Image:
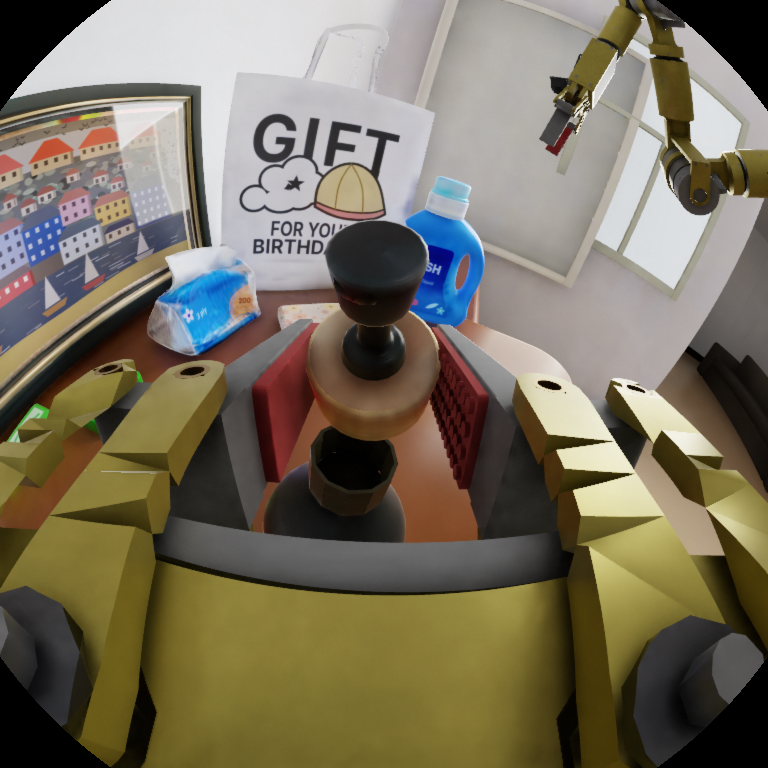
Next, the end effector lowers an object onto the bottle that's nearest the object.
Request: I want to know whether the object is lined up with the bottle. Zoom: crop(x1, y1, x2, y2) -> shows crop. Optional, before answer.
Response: crop(110, 90, 520, 500)
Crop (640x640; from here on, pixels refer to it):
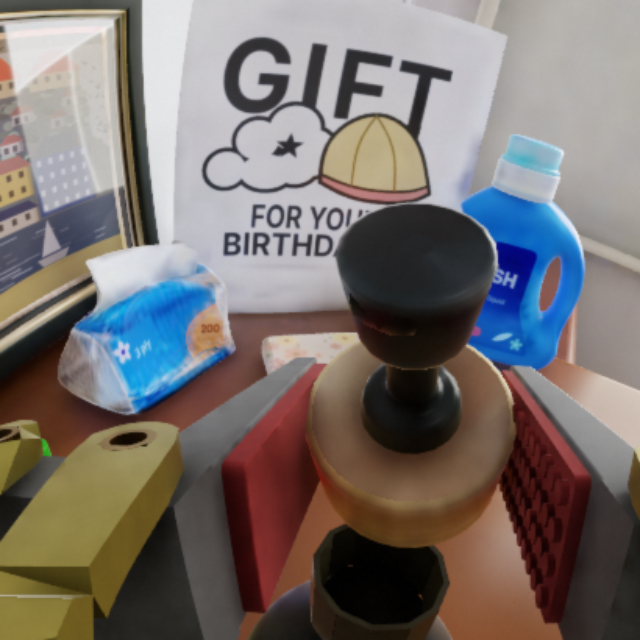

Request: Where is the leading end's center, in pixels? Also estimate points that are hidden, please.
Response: (409, 464)

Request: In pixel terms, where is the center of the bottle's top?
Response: (381, 569)

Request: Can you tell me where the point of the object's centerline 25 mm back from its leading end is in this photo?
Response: (411, 399)

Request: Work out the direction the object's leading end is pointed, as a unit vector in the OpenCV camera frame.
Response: [-0.05, 0.44, 0.90]

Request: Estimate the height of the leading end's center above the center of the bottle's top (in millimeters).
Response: 23

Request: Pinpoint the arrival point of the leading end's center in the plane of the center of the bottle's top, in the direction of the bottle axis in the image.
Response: (390, 533)

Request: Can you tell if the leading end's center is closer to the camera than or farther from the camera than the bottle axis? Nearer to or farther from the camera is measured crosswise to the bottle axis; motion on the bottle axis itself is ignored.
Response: farther

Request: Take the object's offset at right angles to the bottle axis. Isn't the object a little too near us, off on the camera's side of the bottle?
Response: No

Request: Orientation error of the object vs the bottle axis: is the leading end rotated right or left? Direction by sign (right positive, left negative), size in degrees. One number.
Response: 6

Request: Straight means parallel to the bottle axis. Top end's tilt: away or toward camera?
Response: toward

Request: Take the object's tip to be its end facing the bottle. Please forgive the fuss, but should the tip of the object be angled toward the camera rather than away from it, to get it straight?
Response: Yes
